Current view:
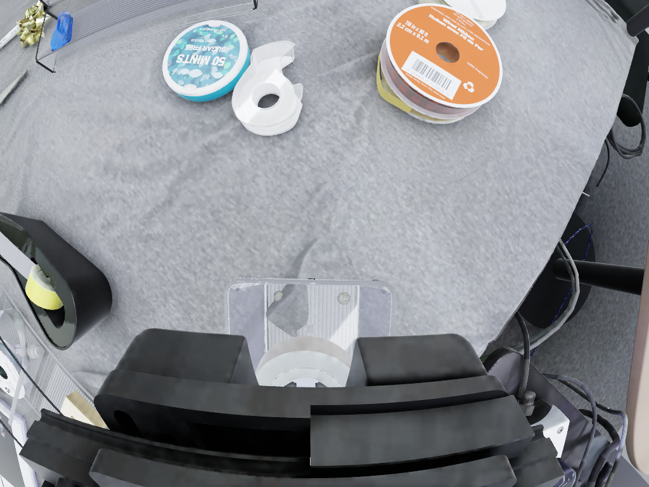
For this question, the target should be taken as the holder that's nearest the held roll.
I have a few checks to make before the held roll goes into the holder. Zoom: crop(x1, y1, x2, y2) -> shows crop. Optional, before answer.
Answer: crop(170, 170, 480, 480)
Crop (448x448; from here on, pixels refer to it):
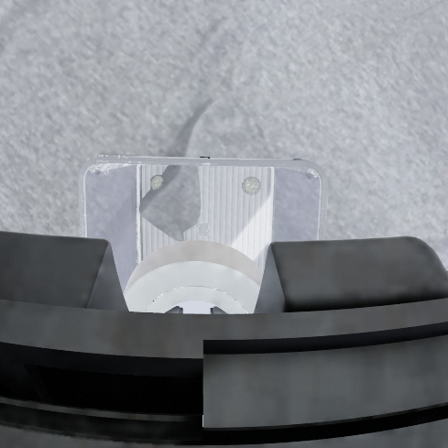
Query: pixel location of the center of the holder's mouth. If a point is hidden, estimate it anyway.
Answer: (200, 279)
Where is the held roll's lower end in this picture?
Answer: (198, 306)
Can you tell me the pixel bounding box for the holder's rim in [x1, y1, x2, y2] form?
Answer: [82, 161, 322, 372]
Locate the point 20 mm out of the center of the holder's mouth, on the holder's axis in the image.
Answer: (199, 299)
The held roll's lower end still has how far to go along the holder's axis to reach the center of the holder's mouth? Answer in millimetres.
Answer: 24.7 mm
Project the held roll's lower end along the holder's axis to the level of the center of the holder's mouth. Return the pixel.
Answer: (200, 280)
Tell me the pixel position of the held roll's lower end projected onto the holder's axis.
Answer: (199, 305)
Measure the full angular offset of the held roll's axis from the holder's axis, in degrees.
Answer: 4 degrees
